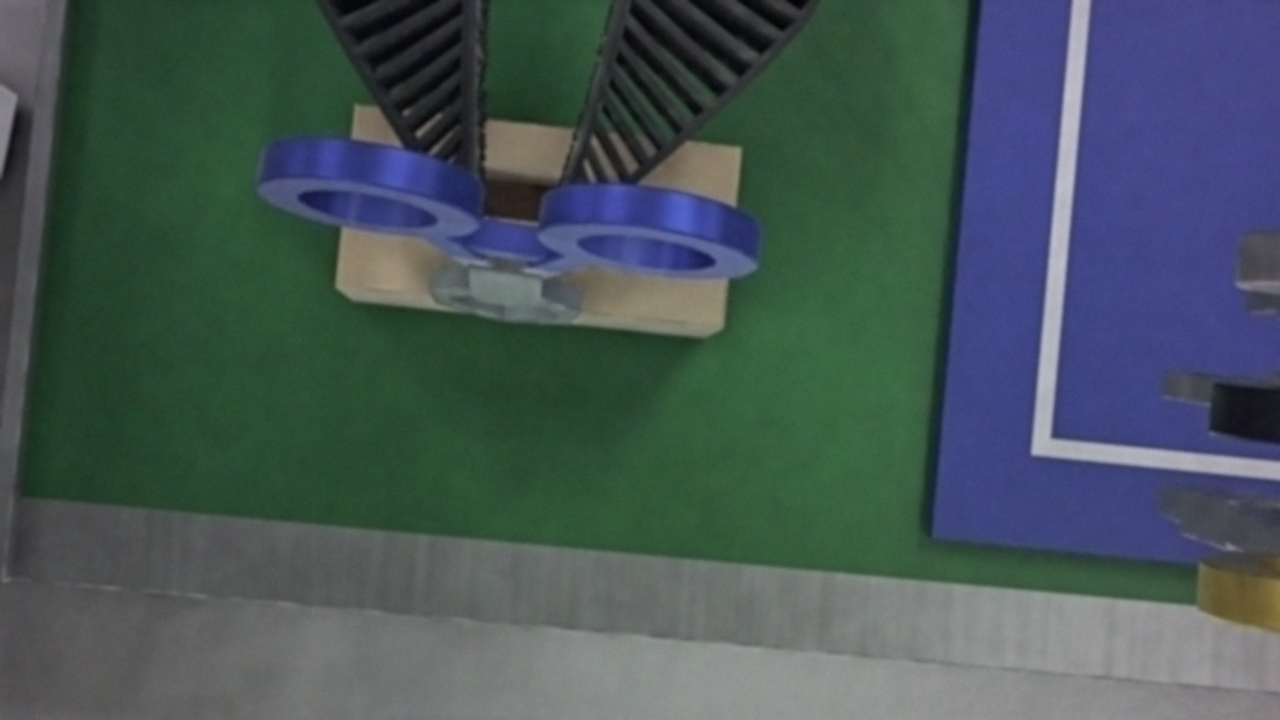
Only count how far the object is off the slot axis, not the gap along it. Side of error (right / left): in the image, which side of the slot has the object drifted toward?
Left

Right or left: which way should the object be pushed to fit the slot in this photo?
It should be pushed to the right.

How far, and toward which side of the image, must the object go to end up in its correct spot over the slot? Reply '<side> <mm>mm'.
right 5mm

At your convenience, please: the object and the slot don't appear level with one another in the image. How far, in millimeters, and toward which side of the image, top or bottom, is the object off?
Toward the bottom, 18 mm

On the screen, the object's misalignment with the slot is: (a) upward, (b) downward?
(b) downward

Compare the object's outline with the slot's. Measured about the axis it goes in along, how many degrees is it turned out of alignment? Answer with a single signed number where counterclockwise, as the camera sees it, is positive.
-3 degrees

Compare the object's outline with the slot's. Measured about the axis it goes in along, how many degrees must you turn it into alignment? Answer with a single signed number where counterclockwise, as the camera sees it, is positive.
+3 degrees

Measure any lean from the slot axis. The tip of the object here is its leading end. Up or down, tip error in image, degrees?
Down 6°

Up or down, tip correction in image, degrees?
Up 6°

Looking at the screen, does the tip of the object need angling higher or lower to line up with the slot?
Higher
